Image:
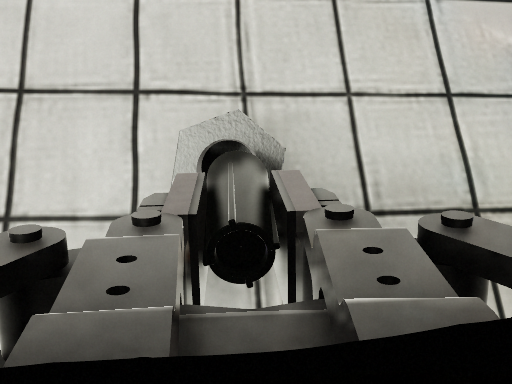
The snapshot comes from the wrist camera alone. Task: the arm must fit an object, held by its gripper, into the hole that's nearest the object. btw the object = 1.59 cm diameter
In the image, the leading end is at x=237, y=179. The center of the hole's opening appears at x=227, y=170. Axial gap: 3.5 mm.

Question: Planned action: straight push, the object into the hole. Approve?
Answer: No. Tilt the object's back end 18.1° up in the image, pivoting on its leading end. Shift the object 0.2 cm left and 0.2 cm up in the image. Then push it straight in.
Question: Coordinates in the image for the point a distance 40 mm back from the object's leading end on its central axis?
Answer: x=240, y=251
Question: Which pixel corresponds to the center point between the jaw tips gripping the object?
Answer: x=239, y=221
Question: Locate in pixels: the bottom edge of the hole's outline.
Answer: x=228, y=201
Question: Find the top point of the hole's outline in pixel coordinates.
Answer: x=227, y=138
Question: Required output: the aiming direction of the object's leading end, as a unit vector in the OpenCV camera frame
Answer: [-0.05, -0.37, 0.93]
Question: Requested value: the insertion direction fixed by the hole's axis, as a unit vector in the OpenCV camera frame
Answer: [-0.04, -0.07, 1.00]
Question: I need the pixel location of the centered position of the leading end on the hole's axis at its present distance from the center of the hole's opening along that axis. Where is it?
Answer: x=227, y=170
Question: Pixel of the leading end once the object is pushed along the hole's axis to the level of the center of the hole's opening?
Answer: x=237, y=178
